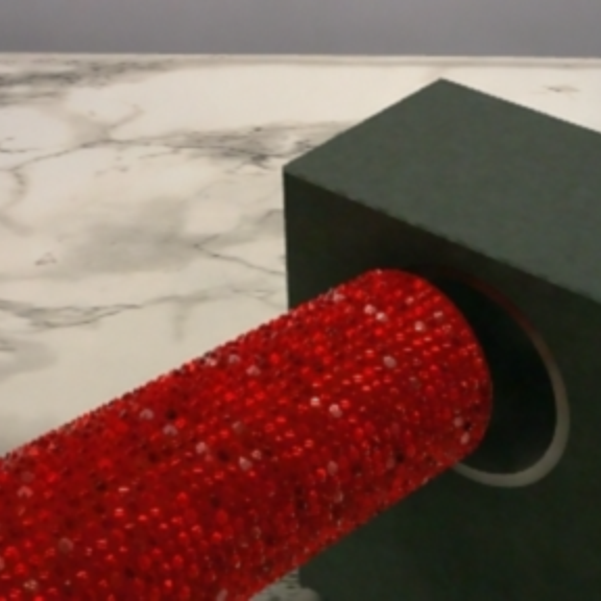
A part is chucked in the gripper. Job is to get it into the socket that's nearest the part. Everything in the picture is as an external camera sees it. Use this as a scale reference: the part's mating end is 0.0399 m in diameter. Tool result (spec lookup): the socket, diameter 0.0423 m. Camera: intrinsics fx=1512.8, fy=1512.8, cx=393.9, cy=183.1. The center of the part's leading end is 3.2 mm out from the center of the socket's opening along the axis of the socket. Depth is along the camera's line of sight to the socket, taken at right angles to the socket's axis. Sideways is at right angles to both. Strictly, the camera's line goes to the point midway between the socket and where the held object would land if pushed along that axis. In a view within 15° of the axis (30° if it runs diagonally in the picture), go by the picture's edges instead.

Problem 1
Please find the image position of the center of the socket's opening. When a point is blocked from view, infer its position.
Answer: (463, 377)

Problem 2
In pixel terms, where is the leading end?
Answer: (422, 358)

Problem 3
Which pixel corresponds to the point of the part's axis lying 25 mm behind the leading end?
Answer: (326, 414)

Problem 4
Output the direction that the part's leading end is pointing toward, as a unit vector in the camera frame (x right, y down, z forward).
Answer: [0.71, -0.33, 0.62]

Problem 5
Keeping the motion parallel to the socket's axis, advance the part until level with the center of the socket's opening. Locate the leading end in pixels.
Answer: (432, 351)

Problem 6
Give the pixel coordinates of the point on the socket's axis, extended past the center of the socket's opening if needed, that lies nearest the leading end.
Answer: (453, 385)

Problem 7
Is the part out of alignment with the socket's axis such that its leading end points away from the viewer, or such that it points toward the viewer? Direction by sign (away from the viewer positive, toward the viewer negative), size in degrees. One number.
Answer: -3

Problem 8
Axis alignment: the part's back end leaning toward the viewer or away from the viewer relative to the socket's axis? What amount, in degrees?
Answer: away, 3°

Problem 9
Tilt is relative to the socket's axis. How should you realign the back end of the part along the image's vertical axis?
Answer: Tilt it down

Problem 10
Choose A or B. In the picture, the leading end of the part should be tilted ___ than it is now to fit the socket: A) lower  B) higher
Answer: B

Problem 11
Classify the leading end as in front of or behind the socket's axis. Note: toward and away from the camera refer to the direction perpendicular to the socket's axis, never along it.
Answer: behind

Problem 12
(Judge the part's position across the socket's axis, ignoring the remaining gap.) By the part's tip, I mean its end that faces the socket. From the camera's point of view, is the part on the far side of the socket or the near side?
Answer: The far side

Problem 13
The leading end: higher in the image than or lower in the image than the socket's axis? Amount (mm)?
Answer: higher, 7.5 mm

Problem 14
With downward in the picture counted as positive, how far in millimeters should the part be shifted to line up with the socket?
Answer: +7.5 mm

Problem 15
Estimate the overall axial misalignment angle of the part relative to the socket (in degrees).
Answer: 6°
